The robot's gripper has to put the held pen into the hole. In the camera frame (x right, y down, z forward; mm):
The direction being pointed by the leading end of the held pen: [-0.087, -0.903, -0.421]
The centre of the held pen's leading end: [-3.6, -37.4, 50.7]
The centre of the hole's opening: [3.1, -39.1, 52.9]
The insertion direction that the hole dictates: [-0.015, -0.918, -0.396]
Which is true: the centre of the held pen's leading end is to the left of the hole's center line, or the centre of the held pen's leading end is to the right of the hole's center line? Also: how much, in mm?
Left, 6.7 mm

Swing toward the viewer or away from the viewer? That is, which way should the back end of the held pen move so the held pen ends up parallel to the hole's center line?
Toward

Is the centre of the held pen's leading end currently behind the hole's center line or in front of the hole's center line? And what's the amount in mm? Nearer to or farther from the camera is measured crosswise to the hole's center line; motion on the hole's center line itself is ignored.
In front, 2.7 mm

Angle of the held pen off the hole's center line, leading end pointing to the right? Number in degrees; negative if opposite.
-4
